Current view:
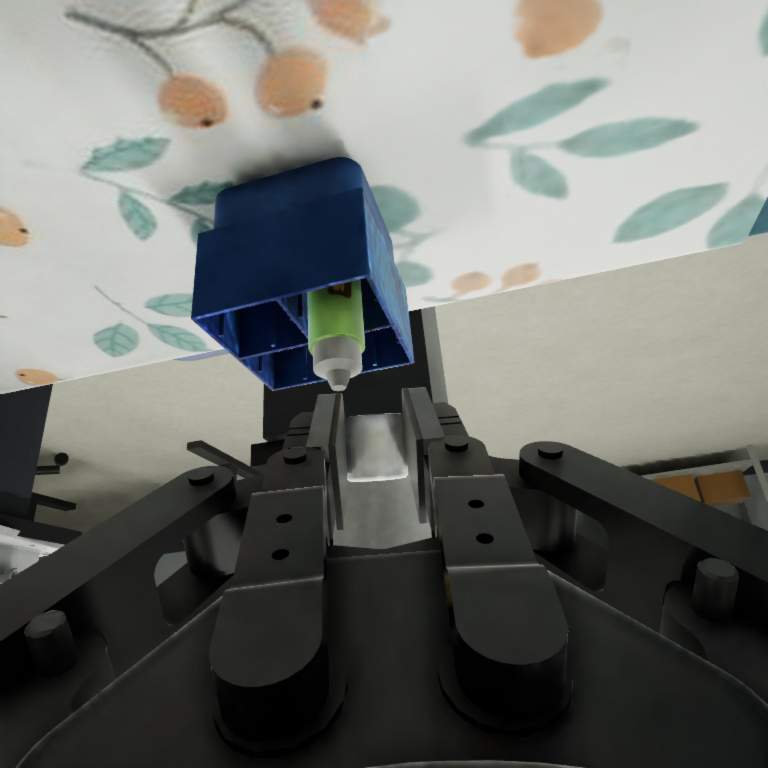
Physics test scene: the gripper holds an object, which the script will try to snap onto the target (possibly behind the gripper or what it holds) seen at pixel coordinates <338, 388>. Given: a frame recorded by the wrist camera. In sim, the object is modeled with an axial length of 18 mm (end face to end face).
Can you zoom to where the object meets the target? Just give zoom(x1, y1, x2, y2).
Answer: zoom(280, 340, 460, 520)
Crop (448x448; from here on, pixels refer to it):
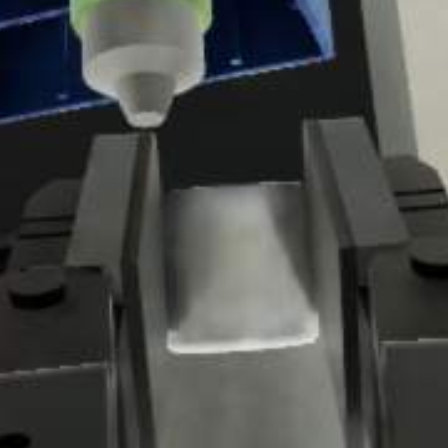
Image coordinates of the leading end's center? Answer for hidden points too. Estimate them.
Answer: [232, 189]
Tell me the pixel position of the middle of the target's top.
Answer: [146, 119]
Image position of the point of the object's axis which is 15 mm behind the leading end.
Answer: [240, 317]
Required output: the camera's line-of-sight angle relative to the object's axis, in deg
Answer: 86 degrees
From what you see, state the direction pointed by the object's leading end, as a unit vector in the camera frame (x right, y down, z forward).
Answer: [-0.07, -0.99, 0.12]
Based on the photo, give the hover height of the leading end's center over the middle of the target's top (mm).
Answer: 10.9 mm
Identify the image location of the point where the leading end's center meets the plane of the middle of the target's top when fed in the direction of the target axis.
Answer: [225, 106]
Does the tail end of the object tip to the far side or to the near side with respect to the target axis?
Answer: Far side
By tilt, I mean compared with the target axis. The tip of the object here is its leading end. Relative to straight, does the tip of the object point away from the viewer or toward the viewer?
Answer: toward
